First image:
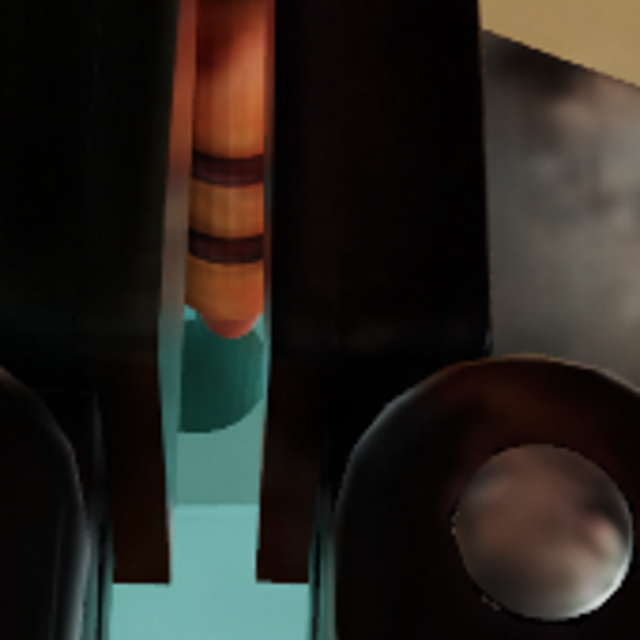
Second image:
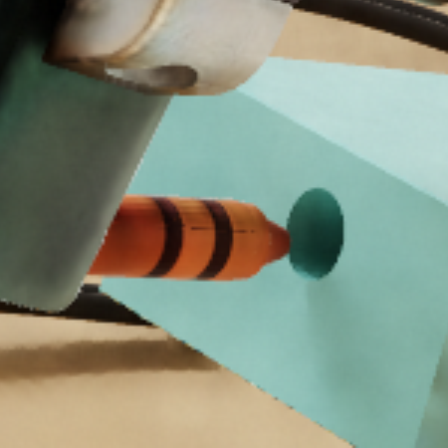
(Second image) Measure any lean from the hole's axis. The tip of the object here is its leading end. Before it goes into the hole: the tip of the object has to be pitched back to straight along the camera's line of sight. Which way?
Toward the lens
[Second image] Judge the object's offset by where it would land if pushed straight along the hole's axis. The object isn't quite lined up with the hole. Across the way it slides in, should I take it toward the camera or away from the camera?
toward
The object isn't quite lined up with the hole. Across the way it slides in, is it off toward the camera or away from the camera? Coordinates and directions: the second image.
away
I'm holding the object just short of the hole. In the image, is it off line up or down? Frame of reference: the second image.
down
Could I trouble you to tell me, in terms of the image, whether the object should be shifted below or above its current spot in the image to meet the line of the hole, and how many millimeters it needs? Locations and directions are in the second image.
Above, 1.1 mm
